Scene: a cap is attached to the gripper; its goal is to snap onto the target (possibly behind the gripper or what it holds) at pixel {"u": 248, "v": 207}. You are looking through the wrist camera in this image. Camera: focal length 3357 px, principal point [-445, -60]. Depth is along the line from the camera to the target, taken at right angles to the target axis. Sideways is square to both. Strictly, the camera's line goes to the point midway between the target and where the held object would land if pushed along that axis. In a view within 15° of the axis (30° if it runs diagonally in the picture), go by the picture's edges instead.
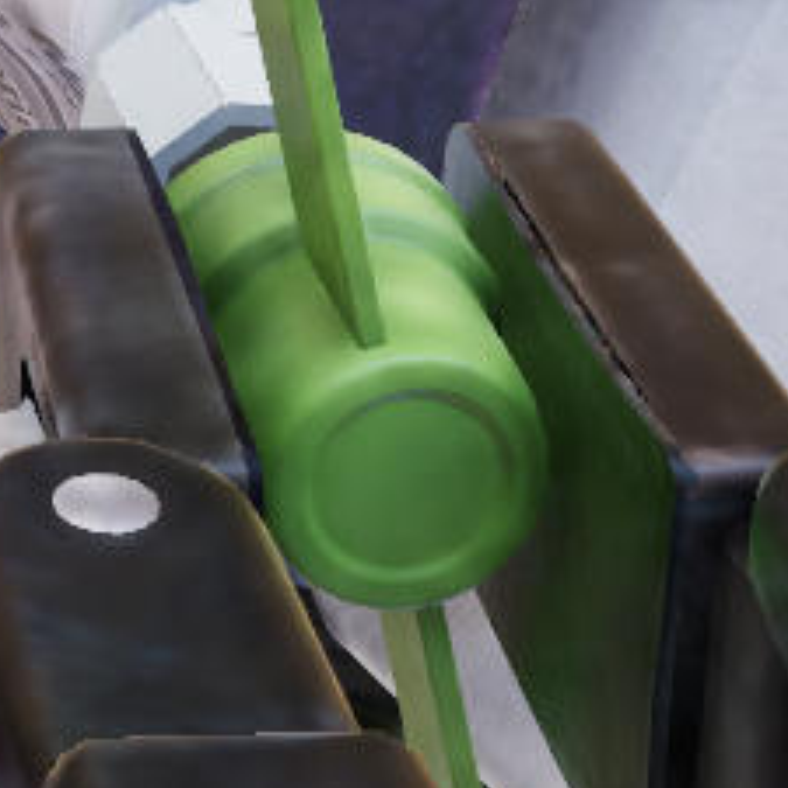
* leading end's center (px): [289, 293]
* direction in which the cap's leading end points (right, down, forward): [-0.07, -0.33, 0.94]
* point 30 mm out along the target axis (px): [438, 527]
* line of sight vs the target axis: 32°
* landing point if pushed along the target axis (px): [244, 216]

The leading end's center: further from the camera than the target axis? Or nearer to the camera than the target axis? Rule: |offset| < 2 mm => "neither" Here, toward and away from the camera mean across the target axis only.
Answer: neither

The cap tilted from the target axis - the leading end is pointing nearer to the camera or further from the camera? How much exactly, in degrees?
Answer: 4° further

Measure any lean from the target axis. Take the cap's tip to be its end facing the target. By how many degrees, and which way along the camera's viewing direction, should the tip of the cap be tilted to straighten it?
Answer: 4° toward the camera
